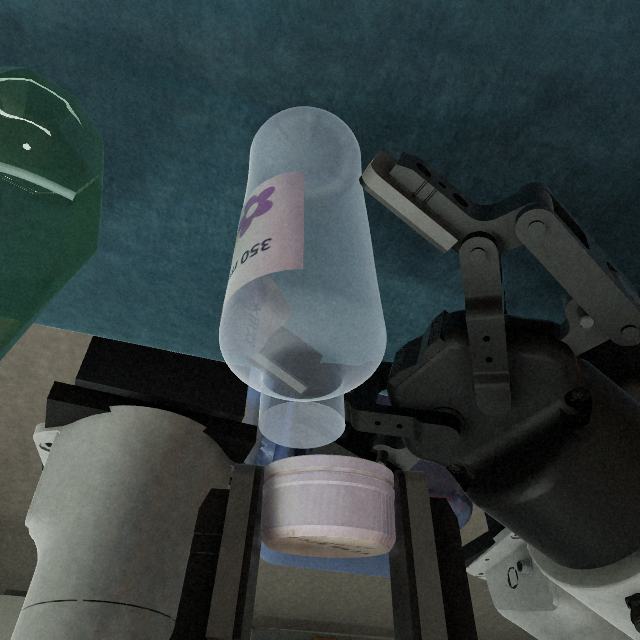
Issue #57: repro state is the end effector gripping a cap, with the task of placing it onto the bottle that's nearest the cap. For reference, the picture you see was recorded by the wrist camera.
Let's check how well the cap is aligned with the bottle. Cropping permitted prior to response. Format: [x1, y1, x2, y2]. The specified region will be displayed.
[180, 300, 500, 620]
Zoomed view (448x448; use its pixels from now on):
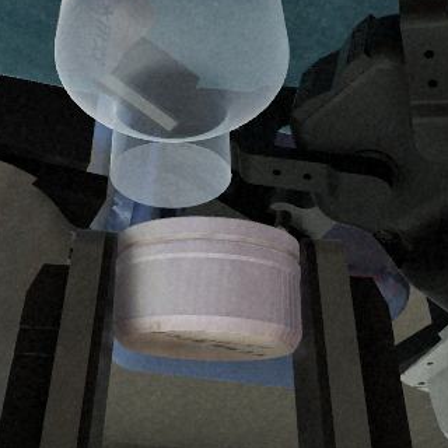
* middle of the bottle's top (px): (170,176)
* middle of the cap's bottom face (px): (208,244)
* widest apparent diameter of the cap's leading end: 182 px
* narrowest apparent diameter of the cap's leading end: 52 px
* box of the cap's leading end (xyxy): [117, 215, 299, 268]
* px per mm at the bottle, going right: 4.8
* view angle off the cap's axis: 74.0 degrees
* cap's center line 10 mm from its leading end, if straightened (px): (208,298)
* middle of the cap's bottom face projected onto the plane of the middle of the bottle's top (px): (207,157)
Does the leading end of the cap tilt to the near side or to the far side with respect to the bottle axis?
near side
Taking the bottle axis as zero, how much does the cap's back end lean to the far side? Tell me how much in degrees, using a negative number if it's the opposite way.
+11.5
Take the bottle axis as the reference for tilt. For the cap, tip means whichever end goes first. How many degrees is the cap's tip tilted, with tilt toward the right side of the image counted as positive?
2.1°
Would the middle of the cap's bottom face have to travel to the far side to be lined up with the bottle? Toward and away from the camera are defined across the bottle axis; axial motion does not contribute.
yes
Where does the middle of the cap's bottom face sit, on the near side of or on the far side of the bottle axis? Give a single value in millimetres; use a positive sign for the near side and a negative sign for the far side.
+7.0
